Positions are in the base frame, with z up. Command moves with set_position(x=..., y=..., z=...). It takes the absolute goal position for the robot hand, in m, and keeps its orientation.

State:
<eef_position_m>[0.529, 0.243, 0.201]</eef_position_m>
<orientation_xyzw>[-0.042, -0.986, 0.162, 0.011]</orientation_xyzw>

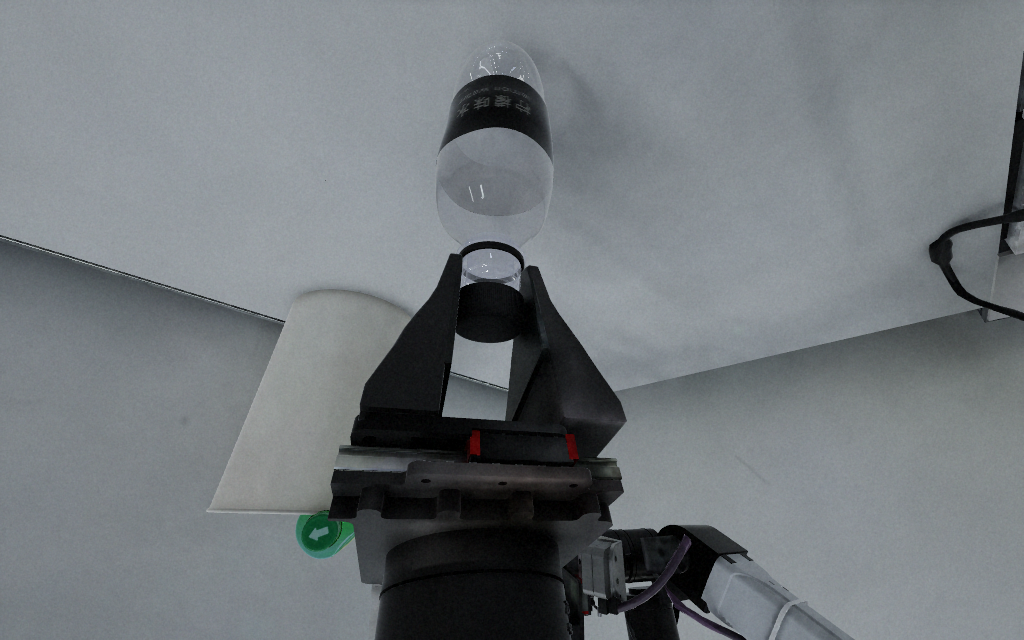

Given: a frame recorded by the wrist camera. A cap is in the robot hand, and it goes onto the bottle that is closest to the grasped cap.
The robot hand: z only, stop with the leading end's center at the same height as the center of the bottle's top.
set_position(x=0.529, y=0.243, z=0.196)
